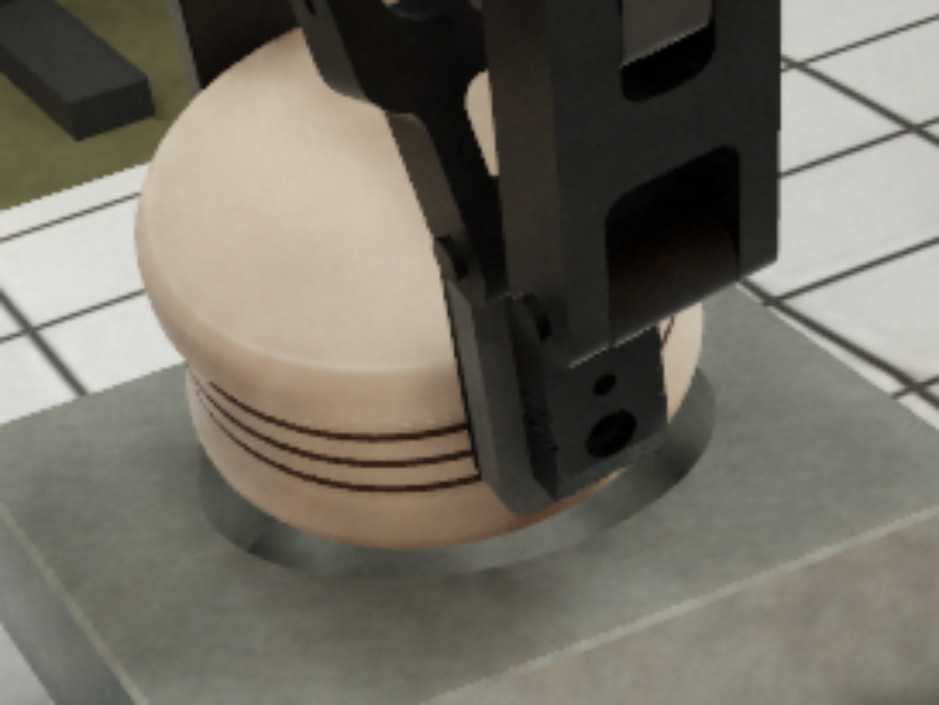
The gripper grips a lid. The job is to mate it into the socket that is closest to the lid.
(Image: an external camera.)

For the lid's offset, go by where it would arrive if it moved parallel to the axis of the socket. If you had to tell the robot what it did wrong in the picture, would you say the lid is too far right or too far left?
I'd say it's too far right.
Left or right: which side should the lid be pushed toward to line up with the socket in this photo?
left
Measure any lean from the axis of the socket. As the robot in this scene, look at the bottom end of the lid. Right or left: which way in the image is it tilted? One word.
right
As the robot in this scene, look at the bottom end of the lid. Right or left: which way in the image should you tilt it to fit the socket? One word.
left
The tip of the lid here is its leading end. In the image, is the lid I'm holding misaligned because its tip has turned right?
Yes
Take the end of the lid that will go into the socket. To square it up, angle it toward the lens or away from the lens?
Toward the lens
